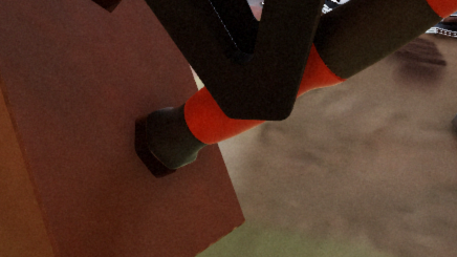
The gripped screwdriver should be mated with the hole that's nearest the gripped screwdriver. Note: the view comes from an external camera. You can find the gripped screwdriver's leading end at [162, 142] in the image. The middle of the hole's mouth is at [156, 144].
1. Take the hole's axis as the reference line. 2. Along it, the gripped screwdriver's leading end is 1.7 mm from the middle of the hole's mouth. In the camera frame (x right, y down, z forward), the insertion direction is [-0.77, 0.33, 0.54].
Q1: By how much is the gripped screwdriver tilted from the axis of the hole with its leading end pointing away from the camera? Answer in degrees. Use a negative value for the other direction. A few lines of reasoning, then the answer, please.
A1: If it were straight, the gripped screwdriver would be seen about 54° from end-on
It's seen about 50° from end-on
Its tail end leans 54 - 50 = 4° towards the camera, so its leading end points away from the camera
=> 4
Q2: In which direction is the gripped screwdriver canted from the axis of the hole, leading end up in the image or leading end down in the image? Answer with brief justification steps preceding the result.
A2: Leading end at [162, 142]
50 mm back along its center line: [317, 56]
If it were straight, that would be at [335, 79]
The difference has a component of 27.0 px up in the image
At about 4.61 px/mm, that's 27.0 / 4.61 = 5.9 mm
Its tail end leans asin(5.9 / 50) = 7° that way, so its leading end points down in the image
=> Down
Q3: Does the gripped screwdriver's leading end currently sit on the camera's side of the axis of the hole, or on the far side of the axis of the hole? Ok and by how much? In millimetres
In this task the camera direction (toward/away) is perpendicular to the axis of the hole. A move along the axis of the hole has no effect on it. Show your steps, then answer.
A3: Leading end at [162, 142], hole at [156, 144]
Gap along the axis ≈ 1.7 mm
Pushed straight in, it lands at [157, 144]
Its miss has a component of 0.5 px away from the camera
Scale that way ≈ 2.23 px/mm
Offset = 0.5 / 2.23 = 0.2 mm
=> Far side, 0.2 mm
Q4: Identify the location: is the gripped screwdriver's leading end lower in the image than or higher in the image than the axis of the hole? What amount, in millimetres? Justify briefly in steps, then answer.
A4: Leading end at [162, 142], hole at [156, 144]
Gap along the axis ≈ 1.7 mm
Pushed straight in, it lands at [157, 144]
Its miss has a component of 0.3 px down in the image
Scale that way ≈ 3.75 px/mm
Offset = 0.3 / 3.75 = 0.1 mm
=> Lower, 0.1 mm
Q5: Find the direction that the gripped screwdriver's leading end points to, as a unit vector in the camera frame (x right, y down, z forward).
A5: [-0.68, 0.43, 0.59]
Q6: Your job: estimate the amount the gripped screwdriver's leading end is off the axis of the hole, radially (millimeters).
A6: 0.3 mm
